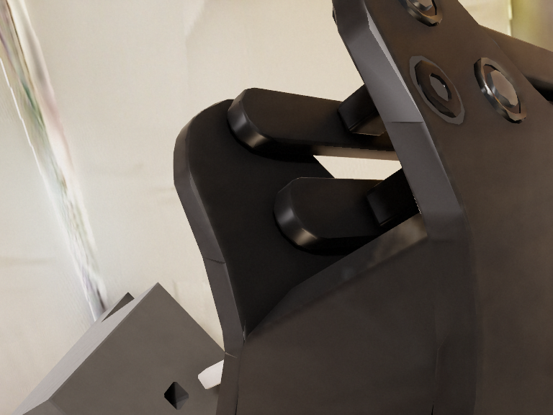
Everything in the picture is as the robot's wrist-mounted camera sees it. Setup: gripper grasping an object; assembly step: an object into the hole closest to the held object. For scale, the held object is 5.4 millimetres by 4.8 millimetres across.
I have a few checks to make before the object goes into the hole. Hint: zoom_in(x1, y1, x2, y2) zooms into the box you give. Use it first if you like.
zoom_in(140, 315, 240, 415)
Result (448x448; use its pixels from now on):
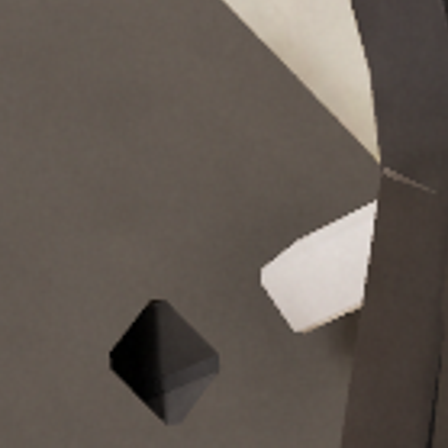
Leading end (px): (300, 287)
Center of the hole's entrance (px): (165, 361)
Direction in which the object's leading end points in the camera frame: [-0.56, 0.43, 0.71]
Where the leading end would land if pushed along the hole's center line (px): (180, 340)
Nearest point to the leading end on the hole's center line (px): (285, 309)

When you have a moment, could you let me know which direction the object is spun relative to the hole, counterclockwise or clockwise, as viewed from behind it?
Clockwise

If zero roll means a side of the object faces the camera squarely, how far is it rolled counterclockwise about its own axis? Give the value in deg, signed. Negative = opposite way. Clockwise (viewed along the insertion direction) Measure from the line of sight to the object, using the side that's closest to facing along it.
11.4

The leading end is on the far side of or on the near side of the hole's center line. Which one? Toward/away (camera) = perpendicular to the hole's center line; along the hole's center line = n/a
Far side

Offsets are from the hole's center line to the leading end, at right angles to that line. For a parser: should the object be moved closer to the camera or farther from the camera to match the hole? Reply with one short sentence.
It should be moved closer to the camera.

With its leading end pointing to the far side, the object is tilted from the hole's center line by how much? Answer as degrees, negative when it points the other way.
1.7

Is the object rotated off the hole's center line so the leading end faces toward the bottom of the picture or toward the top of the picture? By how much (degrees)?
Down, 1.3°
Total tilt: 2.1°
